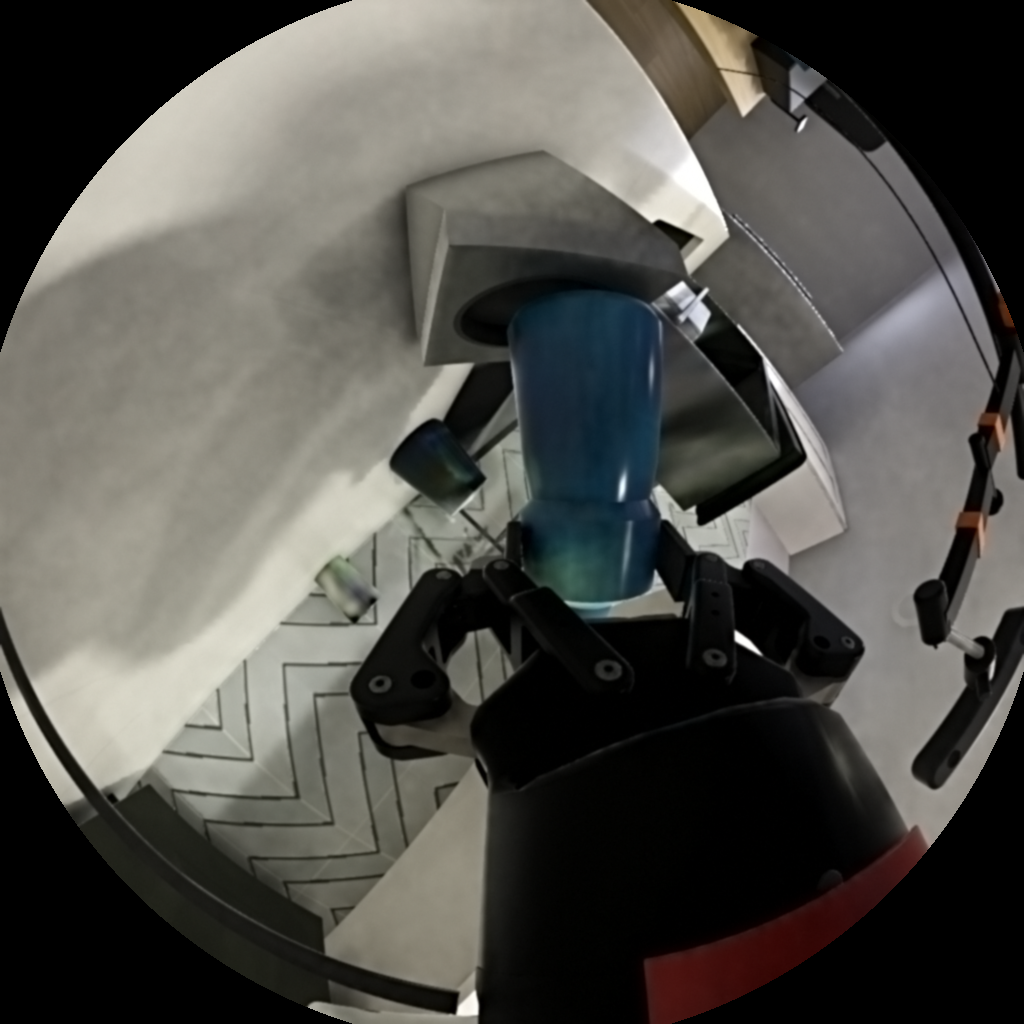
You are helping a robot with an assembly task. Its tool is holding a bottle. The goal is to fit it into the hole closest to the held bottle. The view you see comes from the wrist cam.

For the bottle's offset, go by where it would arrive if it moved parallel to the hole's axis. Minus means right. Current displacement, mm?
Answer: -22 mm

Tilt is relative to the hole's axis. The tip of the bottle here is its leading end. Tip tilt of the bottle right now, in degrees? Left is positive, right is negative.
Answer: -7.7°

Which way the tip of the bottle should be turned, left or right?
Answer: It should be turned to the left.
